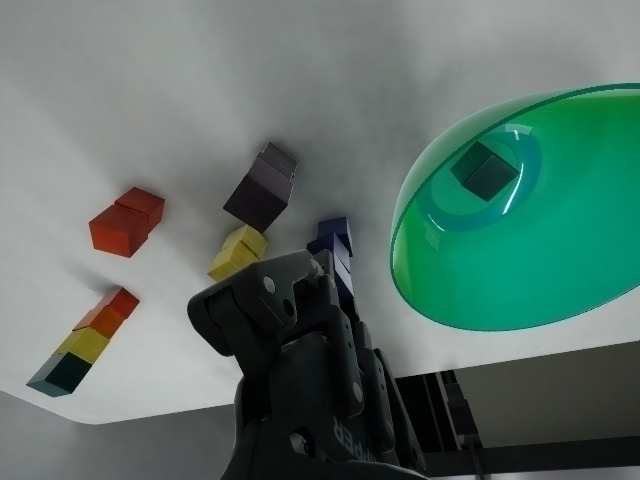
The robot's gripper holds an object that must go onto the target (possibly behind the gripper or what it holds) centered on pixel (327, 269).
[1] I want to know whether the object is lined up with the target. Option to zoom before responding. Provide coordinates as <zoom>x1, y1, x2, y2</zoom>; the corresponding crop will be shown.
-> <zoom>290, 190, 390, 290</zoom>
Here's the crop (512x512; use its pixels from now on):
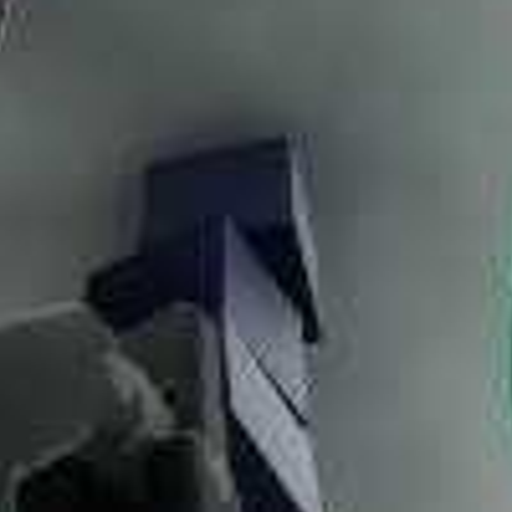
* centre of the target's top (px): [191, 405]
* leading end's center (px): [188, 416]
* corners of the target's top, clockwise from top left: [68, 381], [221, 312], [311, 429], [163, 489]
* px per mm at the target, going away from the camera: 5.0
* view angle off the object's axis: 33 degrees
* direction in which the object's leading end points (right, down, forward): [0.00, -0.44, 0.90]
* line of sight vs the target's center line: 43 degrees
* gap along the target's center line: 0.72 cm
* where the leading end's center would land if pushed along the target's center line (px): [189, 382]
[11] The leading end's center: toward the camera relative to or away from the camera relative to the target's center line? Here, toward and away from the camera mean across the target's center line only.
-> toward
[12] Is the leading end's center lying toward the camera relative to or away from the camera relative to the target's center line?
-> toward
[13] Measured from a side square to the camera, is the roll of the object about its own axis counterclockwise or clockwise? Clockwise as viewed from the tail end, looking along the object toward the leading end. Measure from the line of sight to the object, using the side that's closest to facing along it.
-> counterclockwise
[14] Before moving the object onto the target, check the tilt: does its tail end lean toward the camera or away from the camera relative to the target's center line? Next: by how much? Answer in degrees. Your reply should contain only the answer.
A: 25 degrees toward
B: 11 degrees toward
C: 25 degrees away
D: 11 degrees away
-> B
